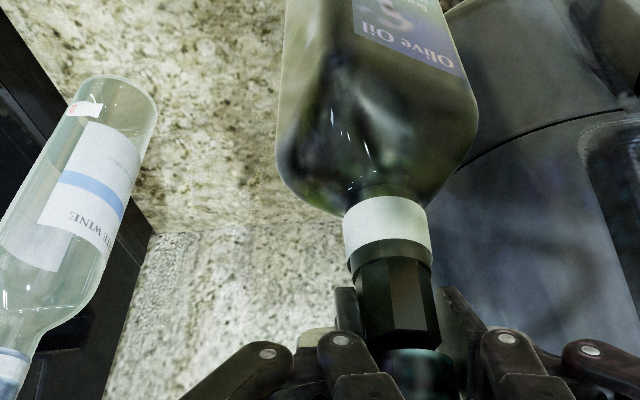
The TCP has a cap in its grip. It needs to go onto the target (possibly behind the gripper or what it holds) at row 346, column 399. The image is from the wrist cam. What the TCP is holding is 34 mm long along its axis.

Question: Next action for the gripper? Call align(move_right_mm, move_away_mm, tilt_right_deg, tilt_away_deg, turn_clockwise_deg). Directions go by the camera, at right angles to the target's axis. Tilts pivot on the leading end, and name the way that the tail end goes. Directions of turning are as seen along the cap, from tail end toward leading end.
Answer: align(-0.5, -5.6, 0, -1, 0)
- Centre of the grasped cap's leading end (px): (403, 367)
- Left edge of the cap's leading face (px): (355, 370)
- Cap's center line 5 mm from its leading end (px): (405, 383)
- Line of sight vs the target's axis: 67 degrees
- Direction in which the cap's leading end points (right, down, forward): [0.00, -0.77, 0.64]
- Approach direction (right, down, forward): [-0.01, -0.75, 0.66]
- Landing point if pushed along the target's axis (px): (402, 353)
